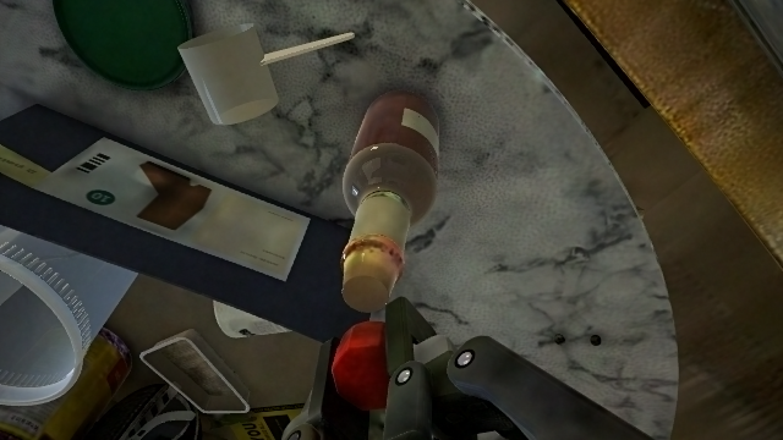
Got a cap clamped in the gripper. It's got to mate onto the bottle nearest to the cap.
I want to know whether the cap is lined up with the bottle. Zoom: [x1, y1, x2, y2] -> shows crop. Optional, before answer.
[280, 230, 480, 430]
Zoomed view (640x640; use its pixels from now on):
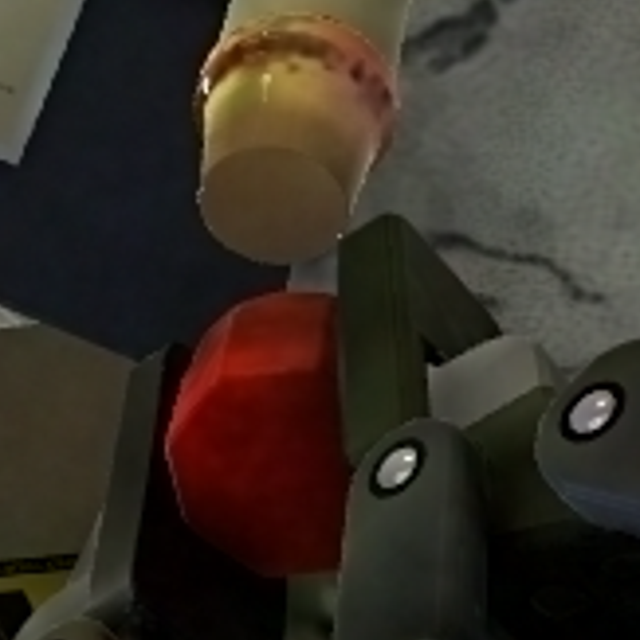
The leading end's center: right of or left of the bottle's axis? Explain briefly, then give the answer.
Leading end at (303, 392), bottle at (273, 207)
Gap along the axis ≈ 26.8 mm
Pushed straight on, it lands at (331, 227)
Its miss has a component of 61.3 px right
Scale that way ≈ 8.43 px/mm
Offset = 61.3 / 8.43 = 7.3 mm
=> right
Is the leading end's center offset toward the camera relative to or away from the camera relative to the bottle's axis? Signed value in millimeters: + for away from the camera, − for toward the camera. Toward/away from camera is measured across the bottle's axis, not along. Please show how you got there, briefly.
Leading end at (303, 392), bottle at (273, 207)
Gap along the axis ≈ 26.8 mm
Pushed straight on, it lands at (331, 227)
Its miss has a component of 9.4 px away from the camera
Scale that way ≈ 6.45 px/mm
Offset = 9.4 / 6.45 = 1.5 mm
=> 1.5
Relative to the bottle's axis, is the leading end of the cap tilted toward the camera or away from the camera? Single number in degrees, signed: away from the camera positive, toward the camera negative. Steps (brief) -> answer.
If it were straight, the cap would be seen about 46° from end-on
It's seen about 34° from end-on
Its rear end leans 46 - 34 = 12° toward the camera, so its leading end points away from the camera
=> 12
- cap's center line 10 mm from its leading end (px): (295, 449)
